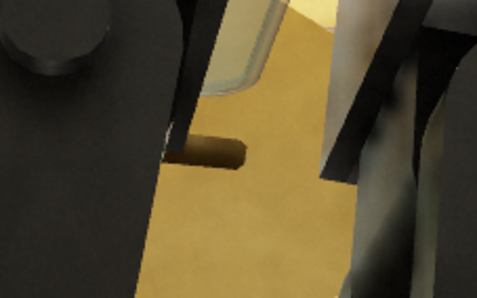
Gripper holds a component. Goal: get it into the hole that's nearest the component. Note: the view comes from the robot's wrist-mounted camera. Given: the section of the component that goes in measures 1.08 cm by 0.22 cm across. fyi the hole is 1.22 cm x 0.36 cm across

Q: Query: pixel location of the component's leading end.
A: (194, 92)

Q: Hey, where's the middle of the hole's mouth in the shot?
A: (187, 149)

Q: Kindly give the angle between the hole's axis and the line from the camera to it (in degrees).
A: 26

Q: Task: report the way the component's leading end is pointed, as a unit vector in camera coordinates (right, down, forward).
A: [-0.12, 0.46, 0.88]

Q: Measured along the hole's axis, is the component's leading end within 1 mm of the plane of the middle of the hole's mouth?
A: no

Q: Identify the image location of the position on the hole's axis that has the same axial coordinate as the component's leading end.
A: (198, 77)

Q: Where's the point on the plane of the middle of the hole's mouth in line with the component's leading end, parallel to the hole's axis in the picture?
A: (183, 163)

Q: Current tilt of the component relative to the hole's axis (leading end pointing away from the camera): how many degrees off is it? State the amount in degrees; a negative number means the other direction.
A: +1

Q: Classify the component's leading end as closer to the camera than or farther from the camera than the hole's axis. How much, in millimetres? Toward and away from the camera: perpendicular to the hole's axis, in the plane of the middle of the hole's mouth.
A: 2 mm closer

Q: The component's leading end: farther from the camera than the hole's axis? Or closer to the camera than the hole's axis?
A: closer

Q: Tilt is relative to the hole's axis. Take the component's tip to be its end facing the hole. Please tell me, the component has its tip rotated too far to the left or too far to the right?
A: Too far to the left.

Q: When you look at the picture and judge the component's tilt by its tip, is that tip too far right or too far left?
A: The tip is too far left.

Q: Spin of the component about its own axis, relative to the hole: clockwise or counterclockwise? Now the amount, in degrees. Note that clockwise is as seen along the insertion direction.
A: 4 deg counterclockwise

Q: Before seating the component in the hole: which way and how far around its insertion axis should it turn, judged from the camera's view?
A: clockwise 4°

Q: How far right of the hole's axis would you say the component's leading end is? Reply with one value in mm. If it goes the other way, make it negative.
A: 0
